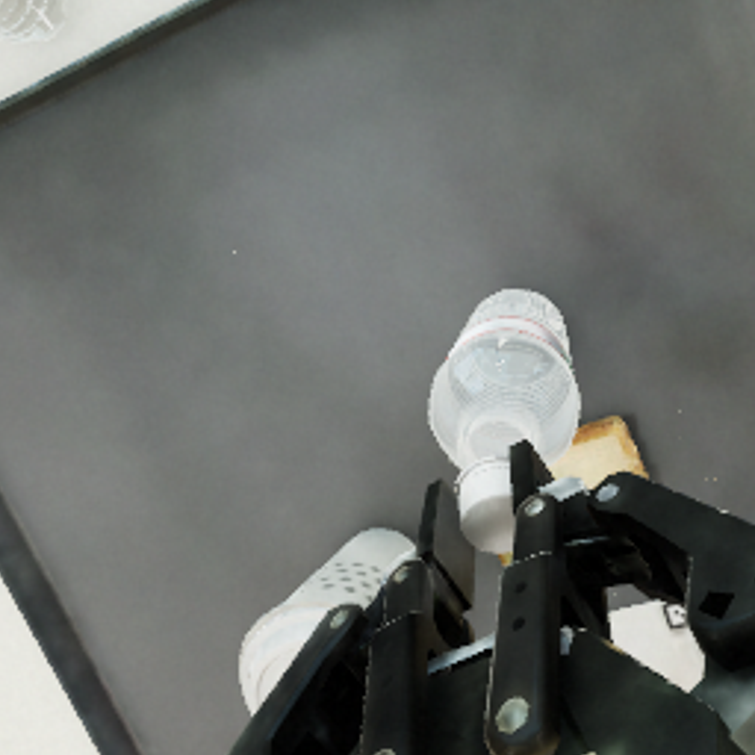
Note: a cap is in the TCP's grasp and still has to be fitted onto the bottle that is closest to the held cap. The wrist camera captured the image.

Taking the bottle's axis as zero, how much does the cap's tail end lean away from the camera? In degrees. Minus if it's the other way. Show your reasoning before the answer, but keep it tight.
Leading end at (497, 487)
10 mm back along its center line: (500, 509)
If it were straight, that would be at (495, 501)
The difference has a component of 8.2 px away from the camera
At about 2.98 px/mm, that's 8.2 / 2.98 = 2.8 mm
Its tail end leans asin(2.8 / 10) = 16° that way, so its leading end points towards the camera
Final answer: 16
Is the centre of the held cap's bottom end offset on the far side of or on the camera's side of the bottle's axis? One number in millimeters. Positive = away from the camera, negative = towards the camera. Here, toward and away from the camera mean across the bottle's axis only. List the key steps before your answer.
Leading end at (497, 487), bottle at (497, 453)
Gap along the axis ≈ 5.6 mm
Pushed straight on, it lands at (498, 480)
Its miss has a component of 26.9 px away from the camera
Scale that way ≈ 2.82 px/mm
Offset = 26.9 / 2.82 = 9.5 mm
Final answer: 9.5
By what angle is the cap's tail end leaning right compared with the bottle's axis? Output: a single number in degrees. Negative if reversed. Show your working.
Leading end at (497, 487)
10 mm back along its center line: (500, 509)
If it were straight, that would be at (495, 501)
The difference has a component of 5.9 px right
At about 3.25 px/mm, that's 5.9 / 3.25 = 1.8 mm
Its tail end leans asin(1.8 / 10) = 10° that way, so its leading end points left
Final answer: 10
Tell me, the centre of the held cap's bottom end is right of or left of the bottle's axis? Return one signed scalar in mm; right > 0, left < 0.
1.4
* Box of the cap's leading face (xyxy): [455, 454, 539, 518]
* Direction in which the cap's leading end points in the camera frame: [-0.04, -0.49, 0.87]
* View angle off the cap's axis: 43 degrees
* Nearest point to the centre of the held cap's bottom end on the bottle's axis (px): (496, 459)
